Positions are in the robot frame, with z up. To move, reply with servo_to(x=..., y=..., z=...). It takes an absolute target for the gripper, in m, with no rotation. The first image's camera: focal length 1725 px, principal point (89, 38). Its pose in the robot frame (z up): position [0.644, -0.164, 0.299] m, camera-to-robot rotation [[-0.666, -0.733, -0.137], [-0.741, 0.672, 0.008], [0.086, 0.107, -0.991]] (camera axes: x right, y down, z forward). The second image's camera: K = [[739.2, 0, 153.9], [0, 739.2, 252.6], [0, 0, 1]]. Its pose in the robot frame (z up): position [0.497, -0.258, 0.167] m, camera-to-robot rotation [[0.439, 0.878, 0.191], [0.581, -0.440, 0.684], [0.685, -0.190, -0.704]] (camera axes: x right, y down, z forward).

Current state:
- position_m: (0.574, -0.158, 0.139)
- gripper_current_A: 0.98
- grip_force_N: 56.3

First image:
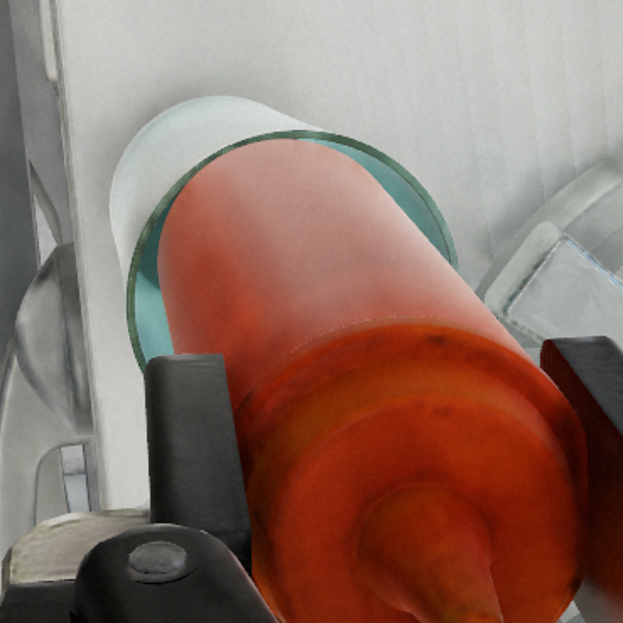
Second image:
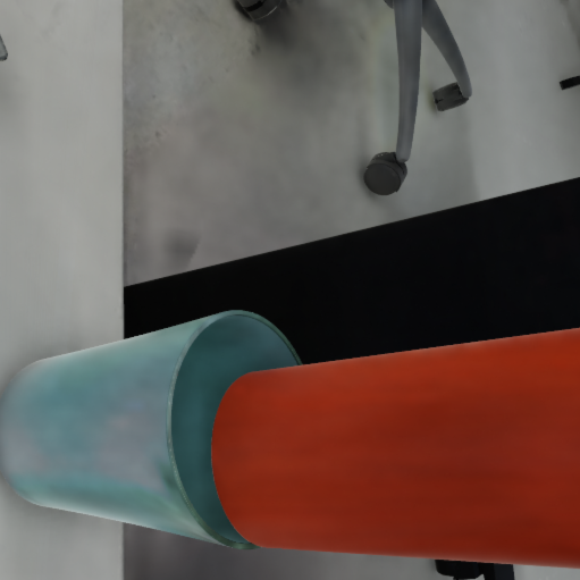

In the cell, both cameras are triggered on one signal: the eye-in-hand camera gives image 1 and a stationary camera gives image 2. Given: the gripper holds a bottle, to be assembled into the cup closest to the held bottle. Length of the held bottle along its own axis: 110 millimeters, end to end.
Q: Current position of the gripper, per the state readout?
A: (0.574, -0.158, 0.139)
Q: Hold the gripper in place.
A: servo_to(x=0.574, y=-0.158, z=0.139)
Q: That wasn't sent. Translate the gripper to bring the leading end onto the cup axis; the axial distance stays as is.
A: servo_to(x=0.568, y=-0.156, z=0.139)
